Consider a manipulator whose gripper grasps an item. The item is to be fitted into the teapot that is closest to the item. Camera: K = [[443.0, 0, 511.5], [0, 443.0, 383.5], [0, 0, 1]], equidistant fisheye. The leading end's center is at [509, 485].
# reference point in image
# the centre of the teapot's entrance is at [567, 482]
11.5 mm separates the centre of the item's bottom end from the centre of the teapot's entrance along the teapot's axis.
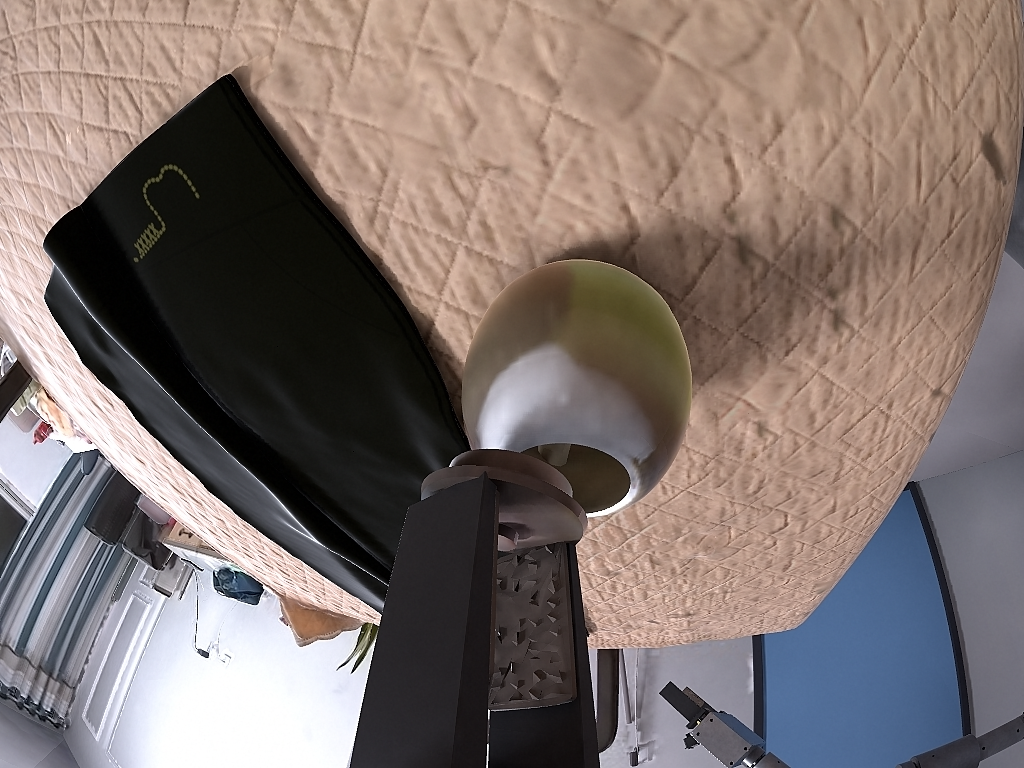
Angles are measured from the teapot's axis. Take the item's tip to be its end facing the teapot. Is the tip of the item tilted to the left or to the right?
The tip is tilted to the right.
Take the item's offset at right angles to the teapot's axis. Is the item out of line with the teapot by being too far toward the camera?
Yes
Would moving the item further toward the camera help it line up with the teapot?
No
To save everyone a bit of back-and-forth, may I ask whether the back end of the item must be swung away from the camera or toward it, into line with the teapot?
Toward
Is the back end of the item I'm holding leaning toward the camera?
No.
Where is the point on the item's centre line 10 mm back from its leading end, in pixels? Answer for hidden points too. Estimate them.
[501, 517]
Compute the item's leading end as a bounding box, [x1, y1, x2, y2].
[449, 448, 572, 515]
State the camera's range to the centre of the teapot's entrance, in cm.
14.0 cm
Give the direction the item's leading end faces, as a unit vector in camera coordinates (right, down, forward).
[0.21, -0.71, 0.67]
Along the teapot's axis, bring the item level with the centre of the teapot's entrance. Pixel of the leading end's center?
[516, 453]
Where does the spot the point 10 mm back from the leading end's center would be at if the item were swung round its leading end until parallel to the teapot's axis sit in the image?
[503, 516]
